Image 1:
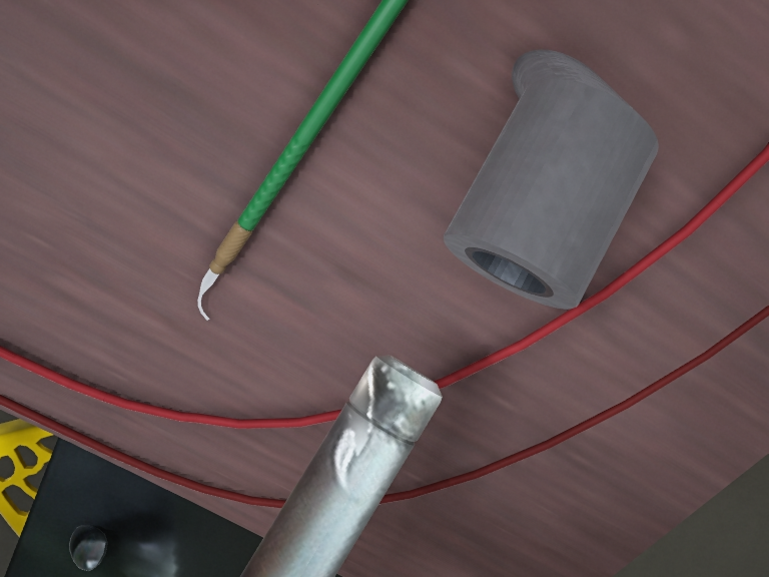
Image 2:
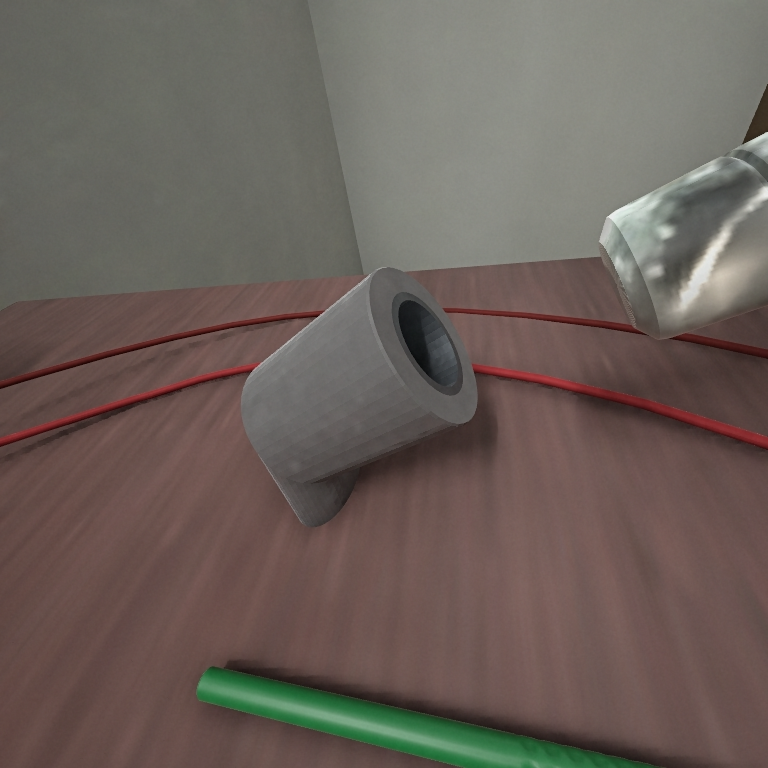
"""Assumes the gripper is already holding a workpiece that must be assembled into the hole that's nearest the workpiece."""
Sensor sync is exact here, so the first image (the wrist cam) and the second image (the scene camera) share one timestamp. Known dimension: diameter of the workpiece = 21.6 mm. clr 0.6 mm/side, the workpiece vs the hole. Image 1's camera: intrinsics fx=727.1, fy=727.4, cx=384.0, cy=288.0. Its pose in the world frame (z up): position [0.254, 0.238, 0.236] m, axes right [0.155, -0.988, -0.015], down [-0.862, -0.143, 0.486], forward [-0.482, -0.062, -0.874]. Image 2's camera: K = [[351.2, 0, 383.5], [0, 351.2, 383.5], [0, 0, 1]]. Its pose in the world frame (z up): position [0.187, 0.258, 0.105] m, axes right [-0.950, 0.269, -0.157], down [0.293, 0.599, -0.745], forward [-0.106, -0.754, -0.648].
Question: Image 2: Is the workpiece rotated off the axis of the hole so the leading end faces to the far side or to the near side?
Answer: Near side
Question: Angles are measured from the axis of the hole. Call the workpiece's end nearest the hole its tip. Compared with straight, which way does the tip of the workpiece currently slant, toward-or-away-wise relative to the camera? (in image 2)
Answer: Toward the camera
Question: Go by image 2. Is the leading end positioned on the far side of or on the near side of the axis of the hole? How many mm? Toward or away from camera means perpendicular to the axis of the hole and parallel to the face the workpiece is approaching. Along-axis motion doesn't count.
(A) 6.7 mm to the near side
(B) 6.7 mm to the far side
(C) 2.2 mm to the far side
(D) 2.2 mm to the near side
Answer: A
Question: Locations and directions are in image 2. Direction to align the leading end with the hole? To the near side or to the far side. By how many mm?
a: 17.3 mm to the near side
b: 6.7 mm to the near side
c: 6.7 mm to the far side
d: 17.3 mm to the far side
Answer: c
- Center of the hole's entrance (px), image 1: (508, 272)
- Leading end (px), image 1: (413, 369)
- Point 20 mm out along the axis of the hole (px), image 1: (474, 335)
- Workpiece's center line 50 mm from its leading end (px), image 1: (316, 528)
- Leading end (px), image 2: (616, 285)
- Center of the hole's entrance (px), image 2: (430, 342)
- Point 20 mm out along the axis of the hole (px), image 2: (508, 296)
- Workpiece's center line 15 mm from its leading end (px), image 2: (736, 234)
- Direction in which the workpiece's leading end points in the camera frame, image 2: [-0.79, 0.33, 0.51]
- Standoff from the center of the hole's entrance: 36.3 mm
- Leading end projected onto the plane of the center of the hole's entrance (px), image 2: (435, 378)
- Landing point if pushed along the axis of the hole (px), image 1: (476, 254)
